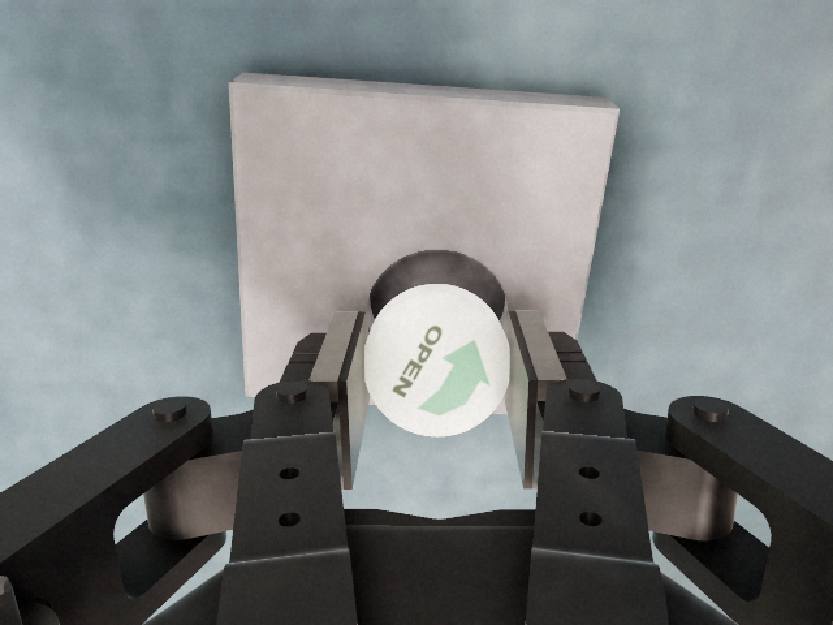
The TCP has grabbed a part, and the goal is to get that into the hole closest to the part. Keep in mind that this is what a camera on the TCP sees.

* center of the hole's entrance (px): x=437, y=315
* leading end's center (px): x=436, y=353
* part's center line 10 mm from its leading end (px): x=436, y=362
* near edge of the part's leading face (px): x=437, y=283
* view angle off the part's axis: 11.1°
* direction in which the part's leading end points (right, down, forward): [0.02, -0.14, 0.99]
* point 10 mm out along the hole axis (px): x=436, y=335
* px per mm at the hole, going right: 4.3
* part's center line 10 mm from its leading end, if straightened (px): x=436, y=376
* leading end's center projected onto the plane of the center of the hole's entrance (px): x=436, y=338

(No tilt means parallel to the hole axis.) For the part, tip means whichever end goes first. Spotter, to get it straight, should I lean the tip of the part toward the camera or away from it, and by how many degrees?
Toward the camera, 18.9°

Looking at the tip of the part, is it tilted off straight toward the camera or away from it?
Away

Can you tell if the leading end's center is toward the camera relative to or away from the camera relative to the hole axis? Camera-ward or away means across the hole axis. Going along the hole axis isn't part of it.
away

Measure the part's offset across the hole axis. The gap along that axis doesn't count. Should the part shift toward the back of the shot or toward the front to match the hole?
Toward the front
